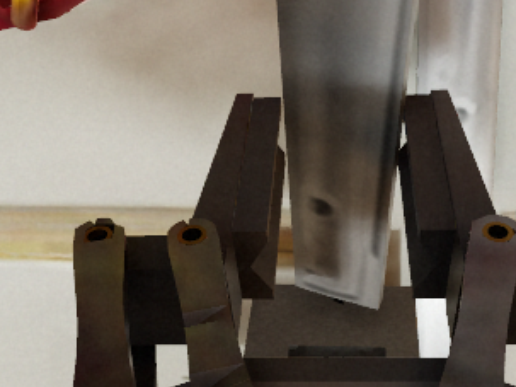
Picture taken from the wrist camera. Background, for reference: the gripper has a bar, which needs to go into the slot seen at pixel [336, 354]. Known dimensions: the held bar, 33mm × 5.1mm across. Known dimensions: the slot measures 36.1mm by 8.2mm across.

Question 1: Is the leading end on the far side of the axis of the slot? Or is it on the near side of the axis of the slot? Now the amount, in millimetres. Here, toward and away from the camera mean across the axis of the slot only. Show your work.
Leading end at (337, 293), slot at (336, 354)
Gap along the axis ≈ 13.2 mm
Pushed straight in, it lands at (337, 316)
Its miss has a component of 38.0 px to the far side
Scale that way ≈ 2.01 px/mm
Offset = 38.0 / 2.01 = 18.9 mm
Answer: 18.9 mm to the far side
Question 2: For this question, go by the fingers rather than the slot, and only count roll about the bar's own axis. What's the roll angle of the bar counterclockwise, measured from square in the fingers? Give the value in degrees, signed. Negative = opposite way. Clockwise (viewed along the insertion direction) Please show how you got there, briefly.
Across its leading end, its midline runs from (296, 281) to (380, 305)
Square in the fingers, that would run from (293, 292) to (382, 293)
So it's rolled about 19° clockwise
Answer: -19
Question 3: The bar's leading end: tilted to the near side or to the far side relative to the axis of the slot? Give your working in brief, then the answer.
If it were straight, the bar would be seen about 44° from end-on
It's seen about 35° from end-on
Its tail end leans 44 - 35 = 9° to the near side, so its leading end points to the far side
Answer: Far side
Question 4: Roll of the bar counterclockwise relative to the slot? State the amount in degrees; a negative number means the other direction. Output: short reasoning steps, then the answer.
Across its leading end, its midline runs from (296, 281) to (380, 305)
Matched to the slot, that would run from (294, 291) to (382, 294)
So it's rolled about 17° clockwise
Answer: -17
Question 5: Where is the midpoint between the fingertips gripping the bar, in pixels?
(341, 130)
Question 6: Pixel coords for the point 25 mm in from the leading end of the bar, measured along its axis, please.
(338, 251)
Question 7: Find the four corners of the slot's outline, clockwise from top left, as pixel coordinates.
(289, 345), (385, 347), (386, 364), (287, 362)
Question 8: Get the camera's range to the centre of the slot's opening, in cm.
25.0 cm
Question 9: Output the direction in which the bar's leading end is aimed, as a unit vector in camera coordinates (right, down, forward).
[0.03, 0.58, 0.82]
